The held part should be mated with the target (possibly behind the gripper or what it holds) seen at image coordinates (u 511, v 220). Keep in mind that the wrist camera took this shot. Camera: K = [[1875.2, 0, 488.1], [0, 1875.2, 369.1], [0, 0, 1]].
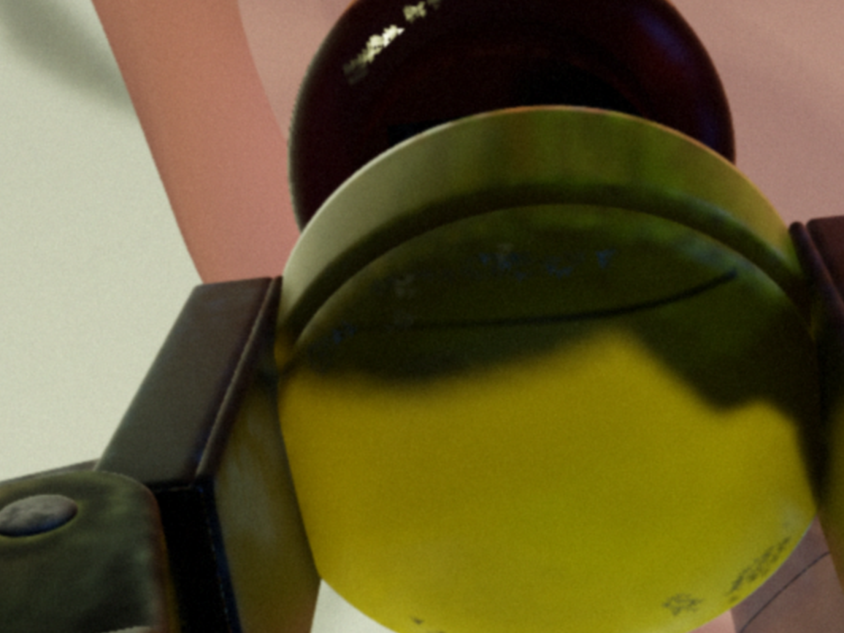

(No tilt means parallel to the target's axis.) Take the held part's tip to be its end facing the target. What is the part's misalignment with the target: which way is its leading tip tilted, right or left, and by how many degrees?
Left, 3 degrees

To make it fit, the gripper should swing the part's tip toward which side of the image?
Right

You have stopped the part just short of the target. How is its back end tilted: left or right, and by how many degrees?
Right, 3°

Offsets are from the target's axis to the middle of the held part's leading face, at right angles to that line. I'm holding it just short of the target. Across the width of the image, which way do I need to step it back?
To the left.

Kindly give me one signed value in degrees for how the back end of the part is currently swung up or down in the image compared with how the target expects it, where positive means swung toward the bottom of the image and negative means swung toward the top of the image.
+19°
